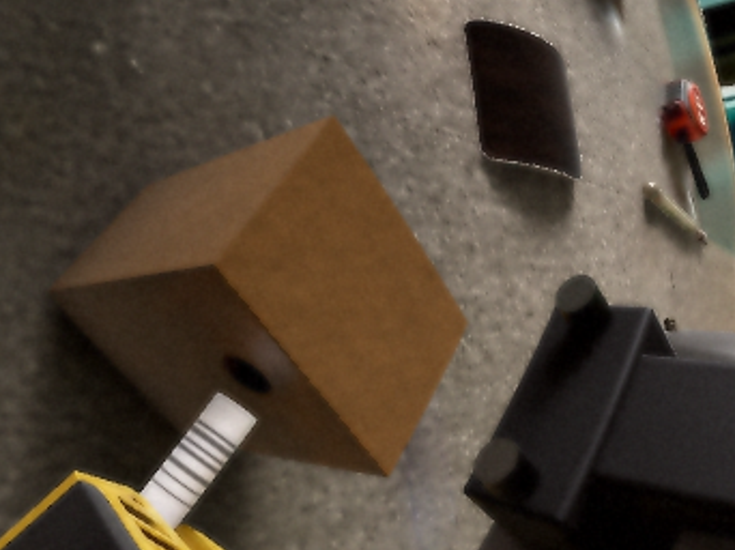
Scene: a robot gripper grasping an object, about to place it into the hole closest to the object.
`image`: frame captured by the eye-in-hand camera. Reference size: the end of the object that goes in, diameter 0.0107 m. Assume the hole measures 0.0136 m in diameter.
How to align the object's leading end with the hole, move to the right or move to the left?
left

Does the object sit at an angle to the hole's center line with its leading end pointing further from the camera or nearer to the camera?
nearer

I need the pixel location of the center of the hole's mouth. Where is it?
[246, 375]

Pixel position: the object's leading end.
[237, 406]

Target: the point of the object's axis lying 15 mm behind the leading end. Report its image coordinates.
[196, 460]

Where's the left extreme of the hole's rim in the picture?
[222, 358]

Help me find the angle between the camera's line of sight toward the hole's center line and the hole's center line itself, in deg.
68

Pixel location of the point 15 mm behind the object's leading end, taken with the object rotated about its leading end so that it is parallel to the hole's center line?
[198, 459]

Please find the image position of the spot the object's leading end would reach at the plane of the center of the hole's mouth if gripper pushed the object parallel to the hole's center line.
[259, 374]

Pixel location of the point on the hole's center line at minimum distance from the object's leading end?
[224, 405]

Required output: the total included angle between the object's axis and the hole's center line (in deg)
15
